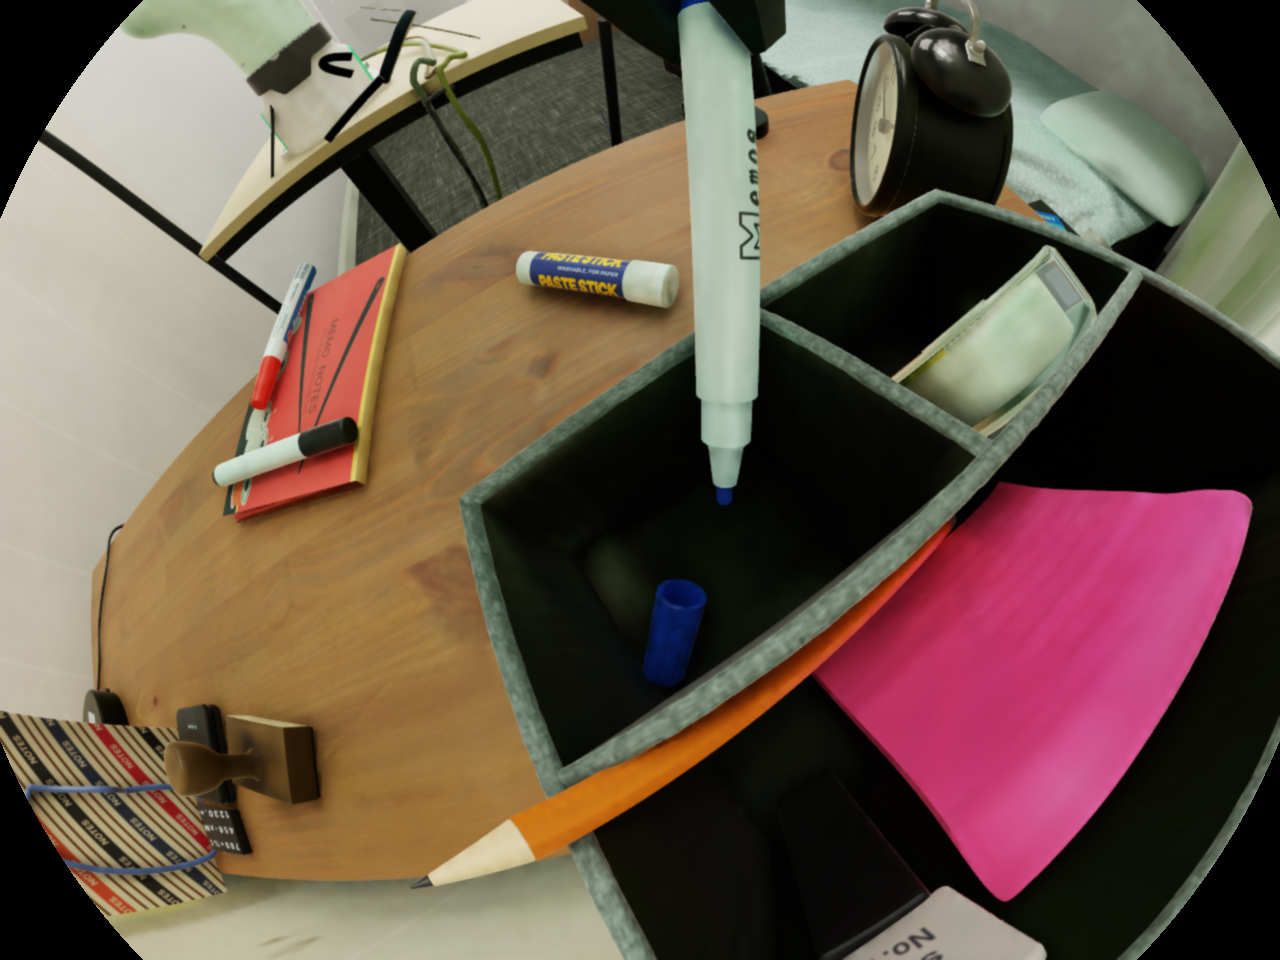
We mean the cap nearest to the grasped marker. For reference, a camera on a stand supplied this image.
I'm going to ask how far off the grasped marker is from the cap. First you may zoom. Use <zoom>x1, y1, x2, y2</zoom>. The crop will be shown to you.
<zoom>590, 410, 860, 680</zoom>
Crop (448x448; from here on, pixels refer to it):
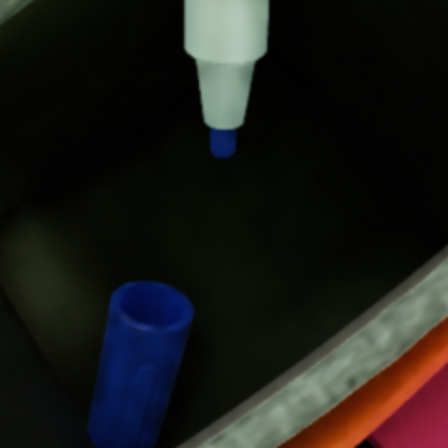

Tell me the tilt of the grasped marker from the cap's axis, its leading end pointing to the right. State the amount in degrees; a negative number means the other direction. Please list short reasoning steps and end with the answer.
Leading end at [222, 154]
20 mm back along its center line: [226, 34]
If it were straight, that would be at [249, 33]
The difference has a component of 22.6 px to the left
At about 6.83 px/mm, that's 22.6 / 6.83 = 3.3 mm
Its back end leans asin(3.3 / 20) = 9° that way, so its leading end points to the right
Answer: 9

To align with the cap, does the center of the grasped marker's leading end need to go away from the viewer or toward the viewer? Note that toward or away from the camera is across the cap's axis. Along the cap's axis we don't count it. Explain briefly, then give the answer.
Leading end at [222, 154], cap at [152, 304]
Gap along the axis ≈ 32.9 mm
Pushed straight in, it lands at [181, 319]
Its miss has a component of 7.5 px toward the viewer
Scale that way ≈ 3.34 px/mm
Offset = 7.5 / 3.34 = 2.2 mm
Answer: Away

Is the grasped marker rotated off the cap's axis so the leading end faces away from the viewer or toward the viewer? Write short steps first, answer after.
If it were straight, the grasped marker would be seen about 65° from end-on
It's seen about 60° from end-on
Its back end leans 65 - 60 = 5° toward the viewer, so its leading end points away from the viewer
Answer: Away

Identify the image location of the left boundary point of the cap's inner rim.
[119, 296]

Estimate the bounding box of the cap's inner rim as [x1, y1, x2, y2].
[119, 284, 186, 326]

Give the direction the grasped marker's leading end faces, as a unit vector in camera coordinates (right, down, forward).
[0.05, 0.89, 0.46]

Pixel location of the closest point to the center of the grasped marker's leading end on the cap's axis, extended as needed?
[189, 140]
